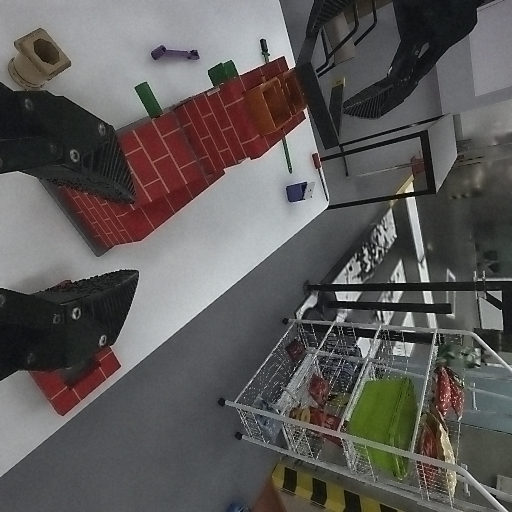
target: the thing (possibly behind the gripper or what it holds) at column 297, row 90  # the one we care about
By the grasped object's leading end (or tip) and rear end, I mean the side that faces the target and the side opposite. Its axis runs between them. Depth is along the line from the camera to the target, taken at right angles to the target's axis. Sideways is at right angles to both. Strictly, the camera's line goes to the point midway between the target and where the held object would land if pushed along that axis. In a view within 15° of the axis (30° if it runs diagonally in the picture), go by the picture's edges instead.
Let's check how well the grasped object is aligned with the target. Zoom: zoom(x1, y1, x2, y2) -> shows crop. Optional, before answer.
zoom(200, 0, 460, 260)
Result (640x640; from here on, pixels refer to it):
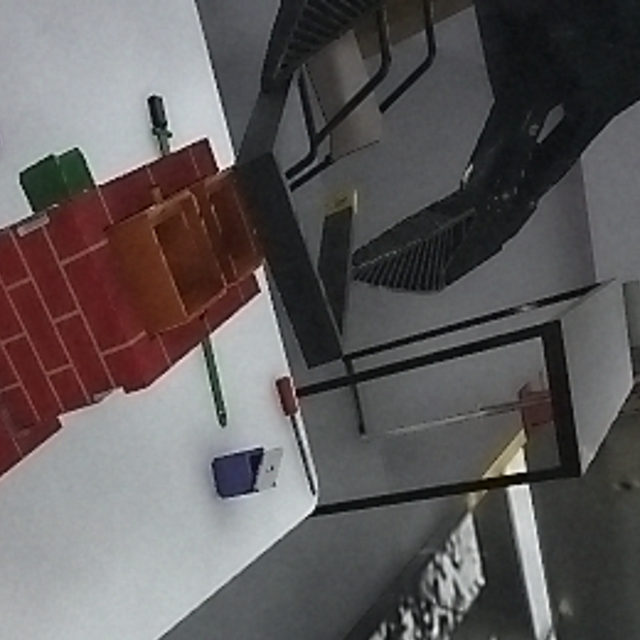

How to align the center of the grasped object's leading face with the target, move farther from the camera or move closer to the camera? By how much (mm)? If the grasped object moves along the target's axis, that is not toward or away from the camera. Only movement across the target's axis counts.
Can't tell exactly from this view: probably between 7 mm closer and 3 mm farther. A closer look or another angle would help.

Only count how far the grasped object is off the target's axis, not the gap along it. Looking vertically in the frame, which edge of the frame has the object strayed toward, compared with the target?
The top edge

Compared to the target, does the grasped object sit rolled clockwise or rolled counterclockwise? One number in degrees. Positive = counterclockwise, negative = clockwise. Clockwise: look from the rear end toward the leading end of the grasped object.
13

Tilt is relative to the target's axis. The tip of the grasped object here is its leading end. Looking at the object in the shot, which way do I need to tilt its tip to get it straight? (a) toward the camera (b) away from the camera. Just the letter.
b

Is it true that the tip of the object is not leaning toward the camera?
No
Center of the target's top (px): [240, 221]
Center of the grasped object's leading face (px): [291, 192]
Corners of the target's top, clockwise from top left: [201, 181], [241, 159], [274, 257], [238, 285]
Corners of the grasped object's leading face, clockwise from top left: [276, 40], [329, 206], [308, 369], [231, 170]
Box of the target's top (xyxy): [201, 159, 274, 285]
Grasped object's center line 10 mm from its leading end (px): [314, 181]
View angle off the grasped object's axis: 79°
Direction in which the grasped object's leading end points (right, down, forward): [-0.87, 0.17, 0.47]
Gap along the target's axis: 26 mm
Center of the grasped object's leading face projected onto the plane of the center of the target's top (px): [237, 215]
